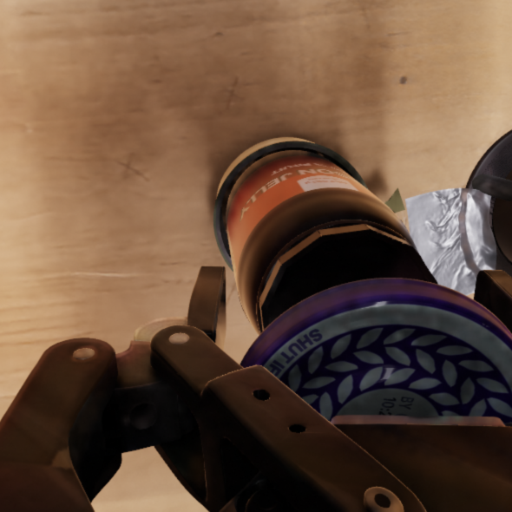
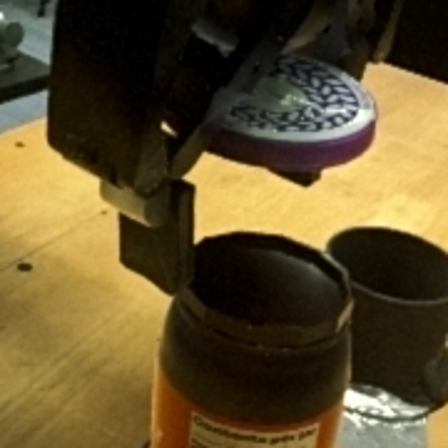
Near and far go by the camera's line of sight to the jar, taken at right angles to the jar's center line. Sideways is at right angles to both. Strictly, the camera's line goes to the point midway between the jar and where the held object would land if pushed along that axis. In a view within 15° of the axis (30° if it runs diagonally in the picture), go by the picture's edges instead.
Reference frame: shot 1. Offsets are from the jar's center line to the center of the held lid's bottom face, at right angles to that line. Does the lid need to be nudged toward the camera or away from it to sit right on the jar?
Away from it
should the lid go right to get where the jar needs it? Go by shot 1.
yes
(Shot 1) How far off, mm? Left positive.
6.5 mm
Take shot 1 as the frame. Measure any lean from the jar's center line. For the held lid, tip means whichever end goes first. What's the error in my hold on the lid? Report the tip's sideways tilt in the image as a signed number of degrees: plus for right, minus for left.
6°
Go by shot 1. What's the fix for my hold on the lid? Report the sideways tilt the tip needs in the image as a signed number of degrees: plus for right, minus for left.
-6°
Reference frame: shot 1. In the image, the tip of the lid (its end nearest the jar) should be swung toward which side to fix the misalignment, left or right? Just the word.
left
